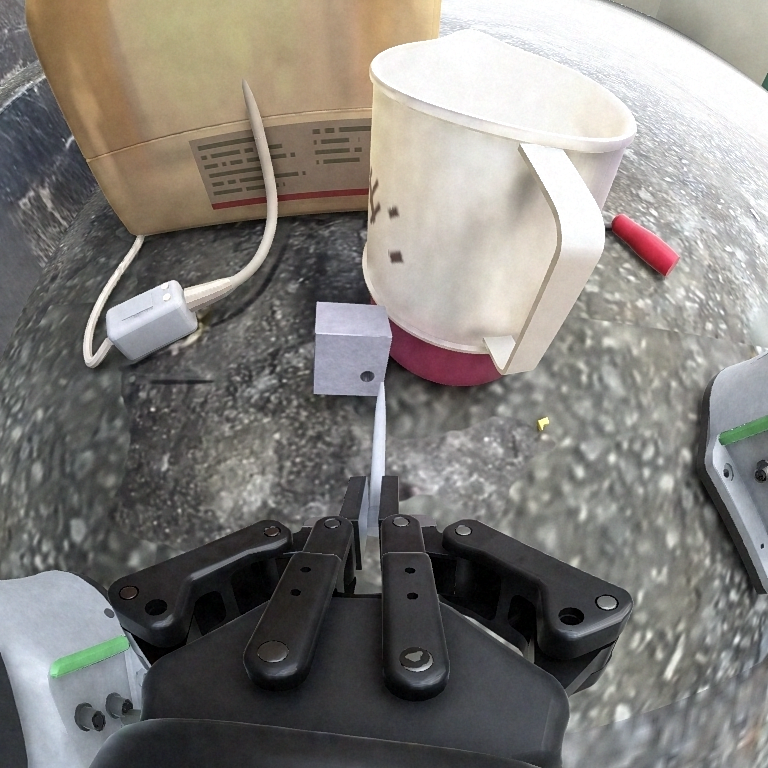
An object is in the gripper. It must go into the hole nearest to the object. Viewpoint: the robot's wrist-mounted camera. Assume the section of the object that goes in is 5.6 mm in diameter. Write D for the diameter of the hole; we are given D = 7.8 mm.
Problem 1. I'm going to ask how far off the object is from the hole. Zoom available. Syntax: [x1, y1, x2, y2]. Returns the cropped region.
[350, 320, 450, 420]
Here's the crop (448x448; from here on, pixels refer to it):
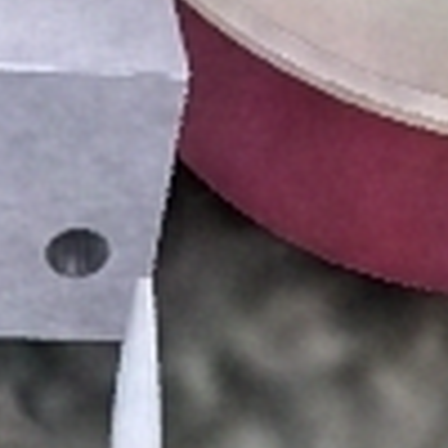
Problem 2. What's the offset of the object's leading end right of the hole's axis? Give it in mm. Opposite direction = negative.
7
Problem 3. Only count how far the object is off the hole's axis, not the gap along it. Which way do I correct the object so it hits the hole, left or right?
left
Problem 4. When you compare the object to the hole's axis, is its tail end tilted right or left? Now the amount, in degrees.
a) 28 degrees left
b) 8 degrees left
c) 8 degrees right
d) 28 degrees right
b
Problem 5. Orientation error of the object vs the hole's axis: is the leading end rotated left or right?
Right
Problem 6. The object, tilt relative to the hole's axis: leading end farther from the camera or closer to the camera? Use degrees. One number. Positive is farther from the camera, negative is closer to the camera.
-2
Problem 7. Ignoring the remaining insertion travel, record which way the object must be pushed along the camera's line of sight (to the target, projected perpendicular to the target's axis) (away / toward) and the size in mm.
Away, 2 mm
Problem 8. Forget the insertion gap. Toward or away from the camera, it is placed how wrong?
Too much toward the camera
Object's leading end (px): (142, 284)
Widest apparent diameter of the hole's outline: 62 px
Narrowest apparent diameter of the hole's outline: 47 px
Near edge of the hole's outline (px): (73, 229)
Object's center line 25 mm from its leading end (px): (135, 436)
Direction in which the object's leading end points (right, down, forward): [0.03, -0.69, 0.72]
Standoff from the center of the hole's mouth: 10 mm
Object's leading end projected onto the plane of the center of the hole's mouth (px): (133, 233)
